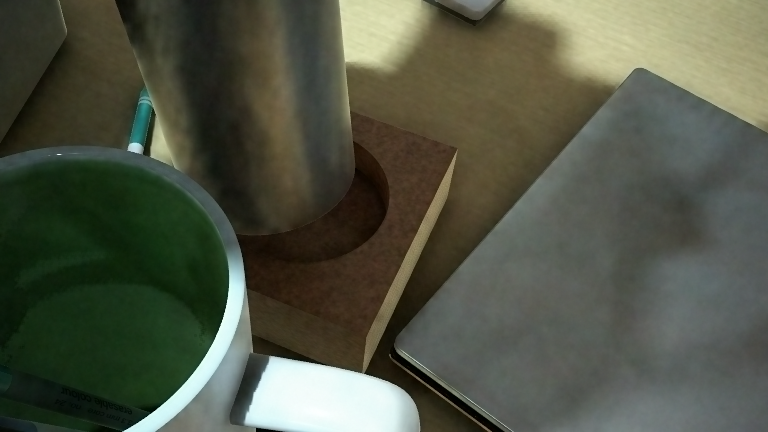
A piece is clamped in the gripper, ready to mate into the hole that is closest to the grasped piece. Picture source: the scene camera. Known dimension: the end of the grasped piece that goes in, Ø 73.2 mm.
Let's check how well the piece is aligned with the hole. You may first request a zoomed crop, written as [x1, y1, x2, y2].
[70, 0, 480, 410]
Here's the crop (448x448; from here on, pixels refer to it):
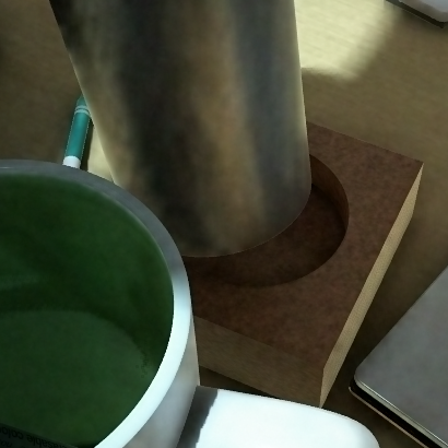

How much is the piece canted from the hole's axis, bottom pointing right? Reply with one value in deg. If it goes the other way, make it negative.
+7

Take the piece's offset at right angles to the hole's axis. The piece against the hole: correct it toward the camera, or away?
away

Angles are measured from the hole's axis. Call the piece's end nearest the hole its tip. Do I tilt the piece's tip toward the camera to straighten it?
No.

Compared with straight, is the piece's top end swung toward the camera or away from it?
The top end is swung away from the camera.

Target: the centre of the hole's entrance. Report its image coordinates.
(256, 209)

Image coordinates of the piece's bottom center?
(219, 192)

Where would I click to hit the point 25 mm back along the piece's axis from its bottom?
(207, 142)

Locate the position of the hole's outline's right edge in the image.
(348, 206)

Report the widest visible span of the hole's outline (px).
188 px

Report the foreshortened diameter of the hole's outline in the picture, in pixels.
146 px

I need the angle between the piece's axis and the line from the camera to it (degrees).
49°

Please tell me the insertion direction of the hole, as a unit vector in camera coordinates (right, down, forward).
[-0.07, 0.60, 0.80]

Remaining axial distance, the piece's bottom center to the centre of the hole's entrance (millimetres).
13.1 mm

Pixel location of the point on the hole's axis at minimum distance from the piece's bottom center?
(255, 188)

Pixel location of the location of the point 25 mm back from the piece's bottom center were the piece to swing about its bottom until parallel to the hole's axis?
(216, 149)

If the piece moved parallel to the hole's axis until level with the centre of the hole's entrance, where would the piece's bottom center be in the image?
(220, 213)
